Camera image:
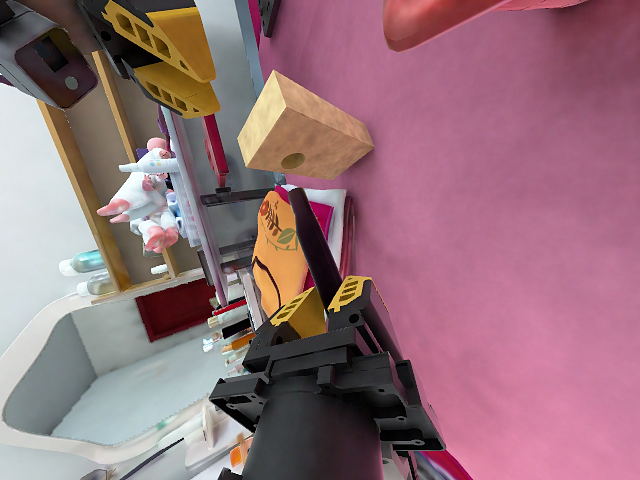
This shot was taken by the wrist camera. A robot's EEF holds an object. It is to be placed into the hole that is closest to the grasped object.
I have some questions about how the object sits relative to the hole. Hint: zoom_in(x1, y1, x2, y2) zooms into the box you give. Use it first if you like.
zoom_in(220, 110, 350, 240)
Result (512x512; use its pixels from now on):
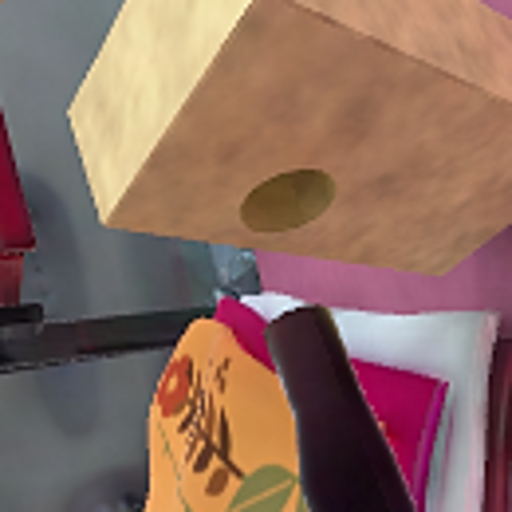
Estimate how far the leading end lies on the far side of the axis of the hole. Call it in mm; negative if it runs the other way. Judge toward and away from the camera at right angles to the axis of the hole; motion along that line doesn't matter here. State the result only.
7
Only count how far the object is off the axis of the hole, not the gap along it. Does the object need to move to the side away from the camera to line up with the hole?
No
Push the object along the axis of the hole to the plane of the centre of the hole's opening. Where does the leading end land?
[265, 228]
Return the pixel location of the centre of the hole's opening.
[288, 203]
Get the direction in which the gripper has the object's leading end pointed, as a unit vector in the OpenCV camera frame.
[-0.34, -0.93, 0.13]
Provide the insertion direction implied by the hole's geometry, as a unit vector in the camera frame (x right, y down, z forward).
[-0.32, -0.94, 0.14]
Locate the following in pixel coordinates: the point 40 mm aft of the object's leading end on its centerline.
[350, 474]
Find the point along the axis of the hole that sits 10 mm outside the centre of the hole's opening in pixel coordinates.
[301, 240]
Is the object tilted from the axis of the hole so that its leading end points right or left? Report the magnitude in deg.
Left, 1°
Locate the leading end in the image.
[296, 320]
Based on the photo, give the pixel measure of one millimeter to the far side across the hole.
2.4
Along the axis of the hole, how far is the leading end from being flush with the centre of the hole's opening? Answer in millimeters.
25 mm
